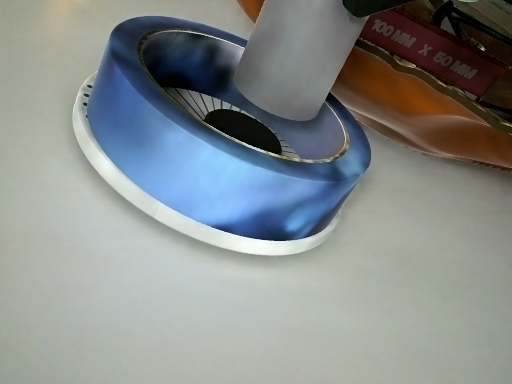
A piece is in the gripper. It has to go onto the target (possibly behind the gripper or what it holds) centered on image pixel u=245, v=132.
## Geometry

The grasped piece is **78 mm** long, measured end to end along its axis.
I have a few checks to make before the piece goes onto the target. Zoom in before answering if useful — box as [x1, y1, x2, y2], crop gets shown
[140, 0, 400, 260]
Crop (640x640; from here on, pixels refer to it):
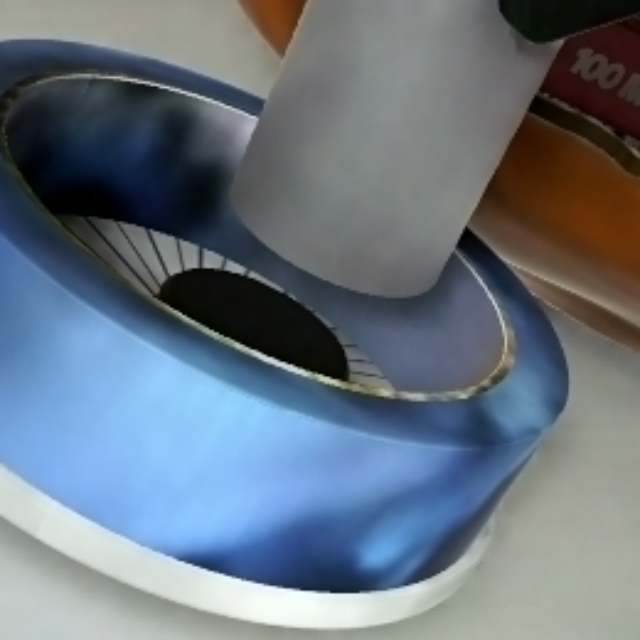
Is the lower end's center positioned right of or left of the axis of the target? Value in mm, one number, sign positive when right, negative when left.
3.1
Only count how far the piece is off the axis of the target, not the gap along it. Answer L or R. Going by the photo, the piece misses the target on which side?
R
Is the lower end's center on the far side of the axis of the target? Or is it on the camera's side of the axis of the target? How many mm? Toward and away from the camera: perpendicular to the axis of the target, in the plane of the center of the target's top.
far side, 5.0 mm
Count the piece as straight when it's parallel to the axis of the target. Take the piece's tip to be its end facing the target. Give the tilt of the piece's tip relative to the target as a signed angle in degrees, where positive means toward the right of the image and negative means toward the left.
+3°
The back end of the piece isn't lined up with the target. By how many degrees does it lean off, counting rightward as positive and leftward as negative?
-3°
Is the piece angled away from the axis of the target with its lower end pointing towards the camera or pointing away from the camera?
away
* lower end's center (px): [335, 229]
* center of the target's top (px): [259, 325]
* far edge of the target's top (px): [280, 287]
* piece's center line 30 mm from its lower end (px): [428, 32]
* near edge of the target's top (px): [236, 368]
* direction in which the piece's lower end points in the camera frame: [-0.37, 0.74, 0.56]
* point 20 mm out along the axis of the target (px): [322, 206]
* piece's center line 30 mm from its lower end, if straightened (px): [440, 34]
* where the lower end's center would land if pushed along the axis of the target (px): [285, 322]
